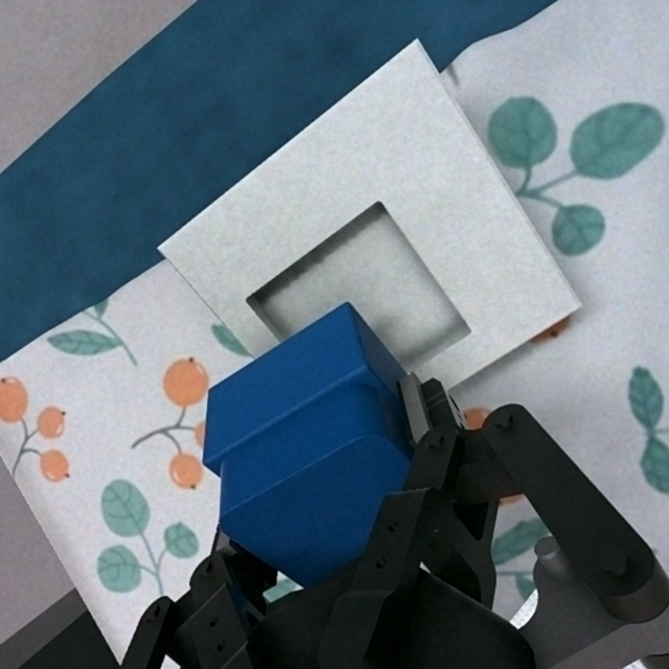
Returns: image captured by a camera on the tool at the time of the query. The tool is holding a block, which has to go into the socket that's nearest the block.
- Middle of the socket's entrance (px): (359, 316)
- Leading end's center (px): (324, 396)
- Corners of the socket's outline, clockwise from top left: (244, 299), (379, 199), (472, 332), (342, 416)
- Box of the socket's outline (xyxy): [244, 199, 472, 416]
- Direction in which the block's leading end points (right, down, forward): [-0.13, -0.57, 0.81]
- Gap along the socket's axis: 13.8 mm
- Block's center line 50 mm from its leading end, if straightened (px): (319, 473)
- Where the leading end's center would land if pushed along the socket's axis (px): (325, 380)
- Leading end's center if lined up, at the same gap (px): (360, 328)
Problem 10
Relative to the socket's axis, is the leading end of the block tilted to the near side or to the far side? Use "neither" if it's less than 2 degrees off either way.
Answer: Near side
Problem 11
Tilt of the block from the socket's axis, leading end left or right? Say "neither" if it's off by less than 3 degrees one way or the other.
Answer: Left
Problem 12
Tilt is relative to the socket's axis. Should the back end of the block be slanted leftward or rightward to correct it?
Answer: It should be slanted leftward.
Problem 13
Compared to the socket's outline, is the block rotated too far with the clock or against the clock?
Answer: with
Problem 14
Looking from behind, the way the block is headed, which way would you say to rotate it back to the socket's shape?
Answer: Counterclockwise.
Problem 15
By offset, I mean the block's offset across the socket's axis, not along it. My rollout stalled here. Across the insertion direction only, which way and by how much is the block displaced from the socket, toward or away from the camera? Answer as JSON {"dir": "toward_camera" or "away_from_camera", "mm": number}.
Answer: {"dir": "away_from_camera", "mm": 28.0}
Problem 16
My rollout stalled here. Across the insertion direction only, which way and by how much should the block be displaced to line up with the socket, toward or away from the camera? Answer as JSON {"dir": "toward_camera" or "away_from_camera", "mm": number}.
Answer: {"dir": "toward_camera", "mm": 28.0}
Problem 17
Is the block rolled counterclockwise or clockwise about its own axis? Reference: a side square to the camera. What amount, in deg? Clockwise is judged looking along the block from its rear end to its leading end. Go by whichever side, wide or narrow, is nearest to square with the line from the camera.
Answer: Counterclockwise, 27 degrees
